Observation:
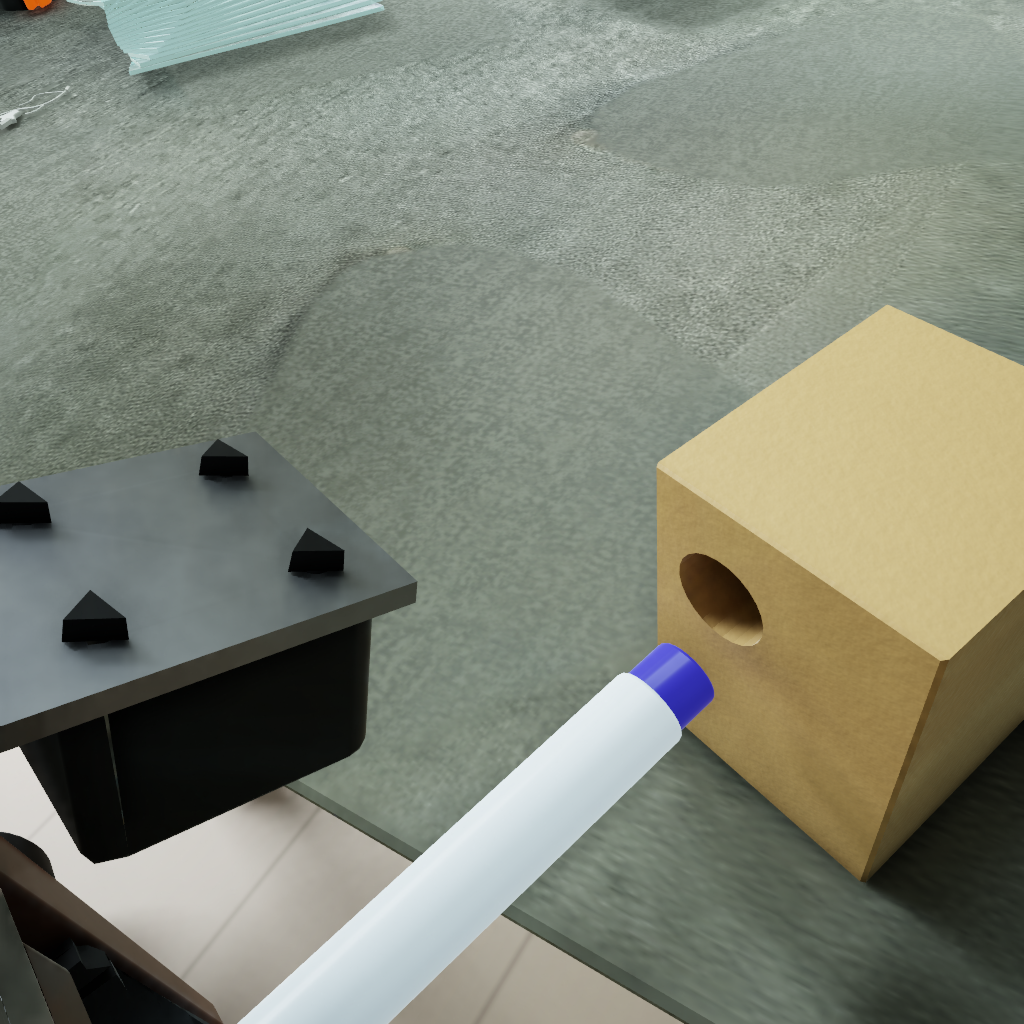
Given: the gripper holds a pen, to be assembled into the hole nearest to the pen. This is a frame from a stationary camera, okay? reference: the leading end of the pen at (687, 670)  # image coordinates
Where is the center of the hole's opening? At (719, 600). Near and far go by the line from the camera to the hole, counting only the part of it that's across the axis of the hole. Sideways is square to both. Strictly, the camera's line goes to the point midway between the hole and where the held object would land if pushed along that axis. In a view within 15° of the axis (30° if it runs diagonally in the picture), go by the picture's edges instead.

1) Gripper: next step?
Tilt the pen's rear end 4° toward the top of the picture and 5° toward the viewer, pivoting on its leading end. Shift the pen 5 mm toward the top of the picture and 7 mm toward the viewer. Then slide it straight in.

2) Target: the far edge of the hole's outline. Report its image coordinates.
(700, 616)

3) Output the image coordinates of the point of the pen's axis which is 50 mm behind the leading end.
(431, 911)

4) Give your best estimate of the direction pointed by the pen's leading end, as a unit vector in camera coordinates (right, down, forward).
[0.74, -0.60, 0.30]

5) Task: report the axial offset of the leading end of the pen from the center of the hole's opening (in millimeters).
8 mm

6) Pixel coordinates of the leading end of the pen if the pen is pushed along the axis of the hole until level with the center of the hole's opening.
(724, 640)
